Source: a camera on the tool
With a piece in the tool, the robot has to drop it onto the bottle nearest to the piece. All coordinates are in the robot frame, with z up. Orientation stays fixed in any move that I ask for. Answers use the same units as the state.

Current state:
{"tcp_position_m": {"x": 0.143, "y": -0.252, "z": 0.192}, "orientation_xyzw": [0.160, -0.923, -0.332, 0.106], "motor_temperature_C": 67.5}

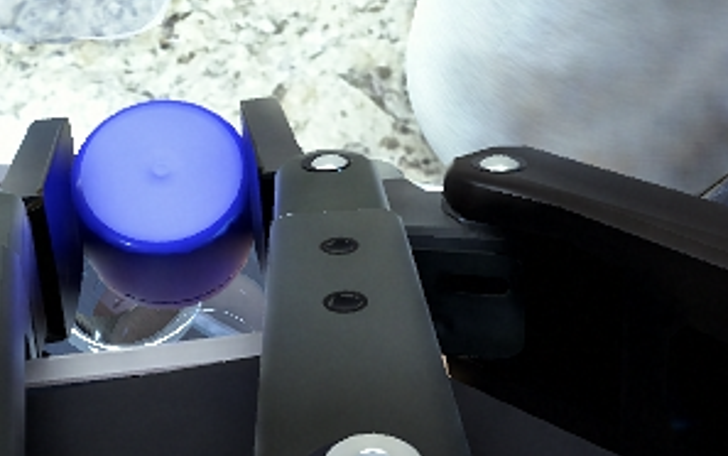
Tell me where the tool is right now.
{"x": 0.143, "y": -0.252, "z": 0.192}
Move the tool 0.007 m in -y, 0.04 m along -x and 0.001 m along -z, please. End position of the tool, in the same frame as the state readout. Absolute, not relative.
{"x": 0.103, "y": -0.259, "z": 0.191}
